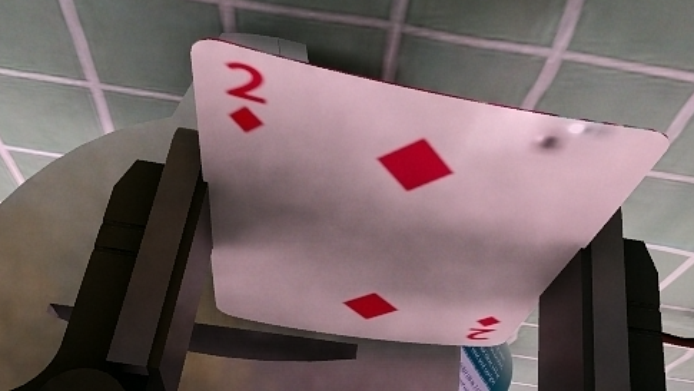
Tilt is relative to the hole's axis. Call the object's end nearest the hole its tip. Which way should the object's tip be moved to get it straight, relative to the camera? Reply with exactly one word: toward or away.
away
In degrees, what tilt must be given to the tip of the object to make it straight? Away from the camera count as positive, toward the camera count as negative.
+2°
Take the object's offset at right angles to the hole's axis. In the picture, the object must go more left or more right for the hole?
More left
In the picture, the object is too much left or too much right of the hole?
Too much right
